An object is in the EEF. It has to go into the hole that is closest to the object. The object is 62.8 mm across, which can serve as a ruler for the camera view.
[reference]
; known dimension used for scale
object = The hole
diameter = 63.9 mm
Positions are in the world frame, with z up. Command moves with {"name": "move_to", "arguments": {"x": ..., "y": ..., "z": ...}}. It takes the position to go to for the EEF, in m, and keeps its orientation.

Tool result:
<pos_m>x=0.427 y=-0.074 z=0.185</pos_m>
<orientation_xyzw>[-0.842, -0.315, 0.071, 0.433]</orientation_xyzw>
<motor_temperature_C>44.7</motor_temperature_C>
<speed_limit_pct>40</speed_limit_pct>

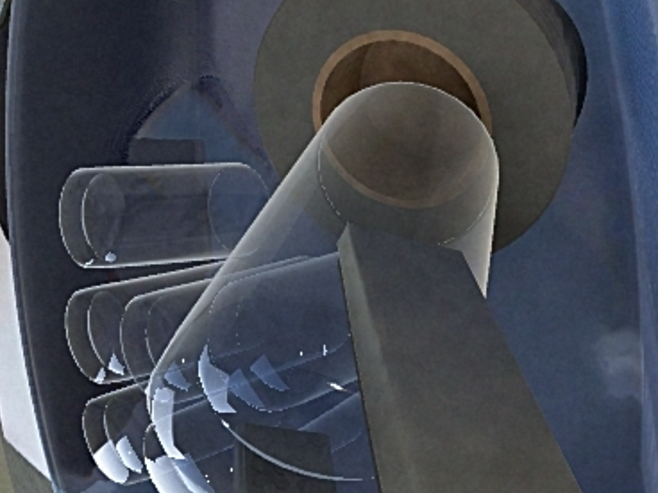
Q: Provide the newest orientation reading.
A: [-0.842, -0.315, 0.071, 0.433]
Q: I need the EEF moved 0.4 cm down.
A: {"name": "move_to", "arguments": {"x": 0.427, "y": -0.074, "z": 0.181}}
